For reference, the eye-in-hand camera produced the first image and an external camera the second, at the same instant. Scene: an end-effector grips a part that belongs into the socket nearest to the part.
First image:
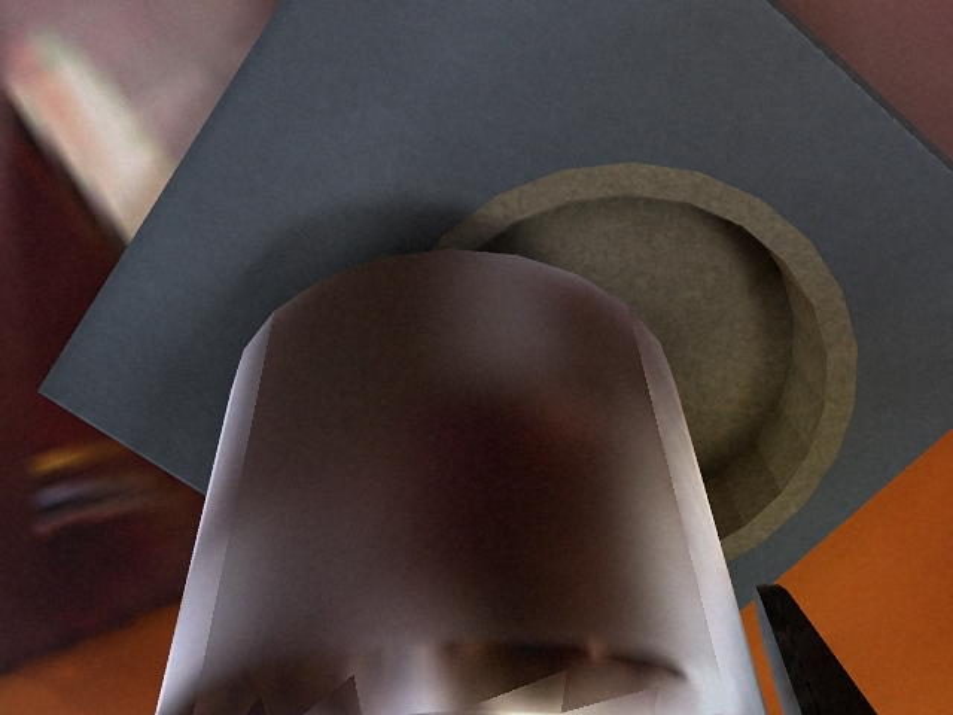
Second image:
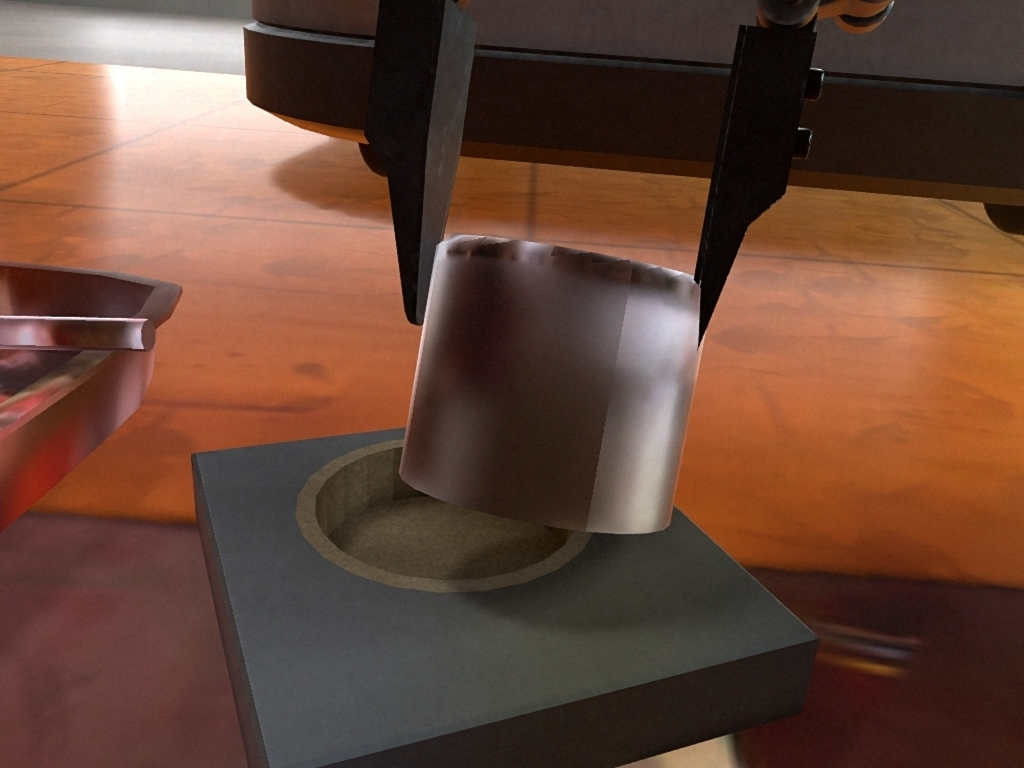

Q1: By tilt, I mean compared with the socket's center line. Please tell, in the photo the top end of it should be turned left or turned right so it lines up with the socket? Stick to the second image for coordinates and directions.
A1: left
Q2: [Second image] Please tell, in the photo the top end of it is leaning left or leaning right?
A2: right
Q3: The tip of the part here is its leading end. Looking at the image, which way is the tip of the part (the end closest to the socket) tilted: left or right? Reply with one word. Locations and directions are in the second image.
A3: left
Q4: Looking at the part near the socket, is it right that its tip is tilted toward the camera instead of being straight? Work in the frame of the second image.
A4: Yes
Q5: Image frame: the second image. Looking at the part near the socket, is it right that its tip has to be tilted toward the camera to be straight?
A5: No
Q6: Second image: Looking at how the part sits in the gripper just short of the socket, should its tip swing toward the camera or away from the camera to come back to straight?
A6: Its tip should swing 19° away from the camera.
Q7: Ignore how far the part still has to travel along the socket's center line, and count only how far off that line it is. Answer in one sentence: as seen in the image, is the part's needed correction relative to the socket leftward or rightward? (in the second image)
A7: Its needed correction is leftward.
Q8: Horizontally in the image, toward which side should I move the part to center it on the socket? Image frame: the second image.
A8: The left.
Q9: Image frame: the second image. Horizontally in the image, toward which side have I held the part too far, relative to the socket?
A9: The right.
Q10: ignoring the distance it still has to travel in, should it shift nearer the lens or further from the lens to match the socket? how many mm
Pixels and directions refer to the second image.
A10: further from the lens, 11 mm
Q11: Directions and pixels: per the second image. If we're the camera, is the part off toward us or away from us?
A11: toward us
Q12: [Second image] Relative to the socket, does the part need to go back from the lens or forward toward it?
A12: Back from the lens, 11 mm.
